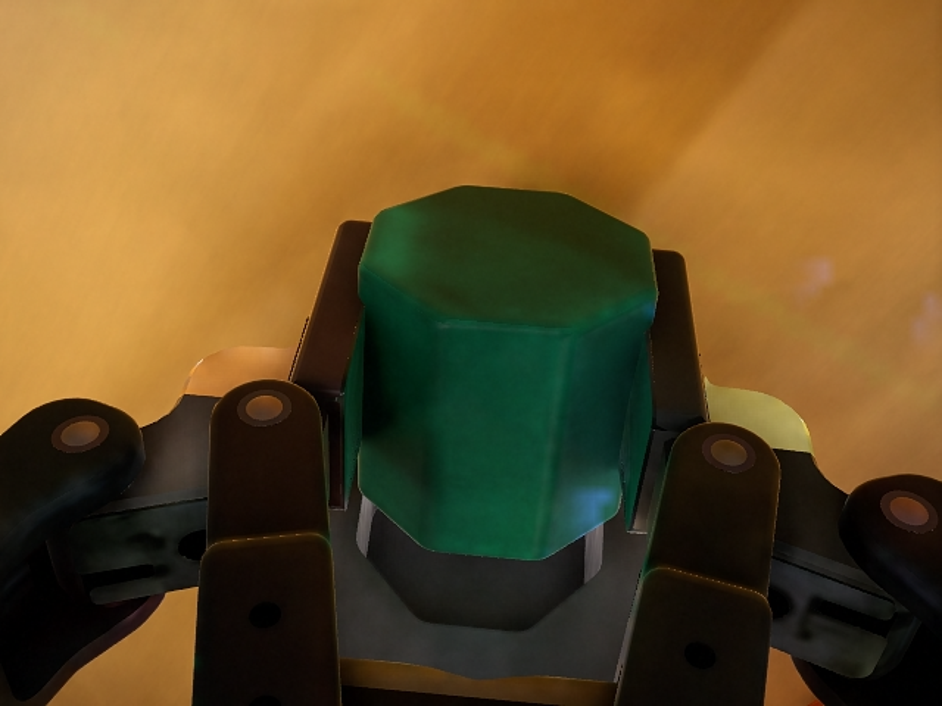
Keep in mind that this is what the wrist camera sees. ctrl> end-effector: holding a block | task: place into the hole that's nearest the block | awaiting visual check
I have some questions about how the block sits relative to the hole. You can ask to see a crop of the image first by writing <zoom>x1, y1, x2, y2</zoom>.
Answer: <zoom>220, 136, 790, 706</zoom>
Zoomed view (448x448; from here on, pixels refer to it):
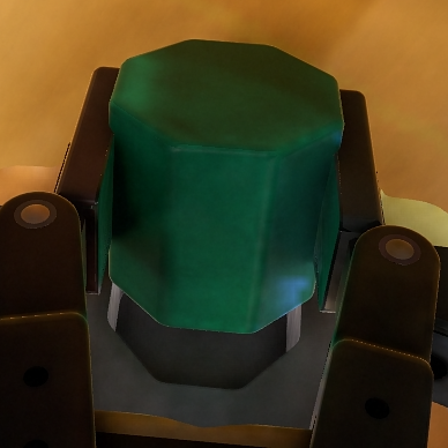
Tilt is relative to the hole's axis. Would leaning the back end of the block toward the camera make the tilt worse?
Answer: No
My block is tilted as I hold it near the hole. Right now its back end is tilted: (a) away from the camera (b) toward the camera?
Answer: a
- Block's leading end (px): (212, 262)
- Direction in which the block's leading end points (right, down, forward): [-0.06, 0.83, 0.56]
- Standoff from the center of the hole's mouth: 14.0 mm
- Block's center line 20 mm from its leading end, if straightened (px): (219, 209)
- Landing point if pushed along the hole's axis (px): (208, 293)
